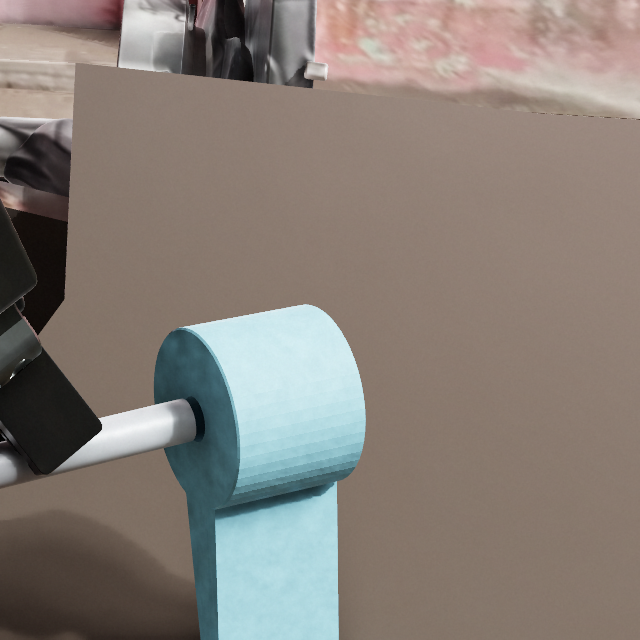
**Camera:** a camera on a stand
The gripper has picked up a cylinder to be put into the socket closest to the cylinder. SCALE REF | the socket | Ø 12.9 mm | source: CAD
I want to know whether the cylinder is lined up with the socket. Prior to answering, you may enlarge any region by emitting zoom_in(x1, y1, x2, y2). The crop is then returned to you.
zoom_in(70, 330, 230, 490)
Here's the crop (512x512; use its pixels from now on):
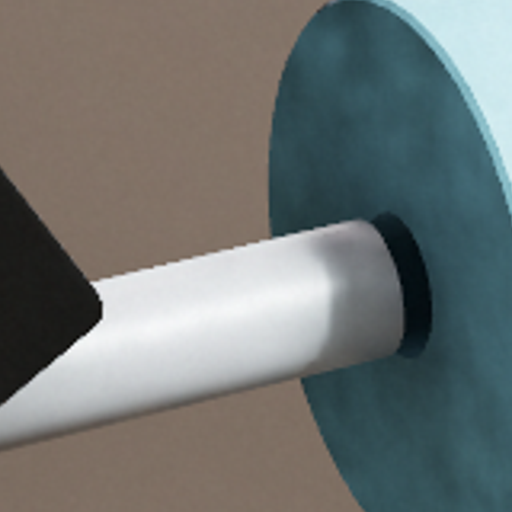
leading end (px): (376, 286)
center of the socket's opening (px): (397, 285)
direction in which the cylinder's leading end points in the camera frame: [0.89, -0.20, 0.42]
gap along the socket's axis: 0.0021 m
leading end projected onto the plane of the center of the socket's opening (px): (398, 281)
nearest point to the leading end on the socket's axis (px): (375, 290)
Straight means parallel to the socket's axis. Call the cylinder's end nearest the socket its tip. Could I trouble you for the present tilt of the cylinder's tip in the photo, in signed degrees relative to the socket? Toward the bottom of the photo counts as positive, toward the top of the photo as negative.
-2°
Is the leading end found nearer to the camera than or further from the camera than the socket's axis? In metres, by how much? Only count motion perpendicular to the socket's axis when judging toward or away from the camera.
nearer, 0.0004 m
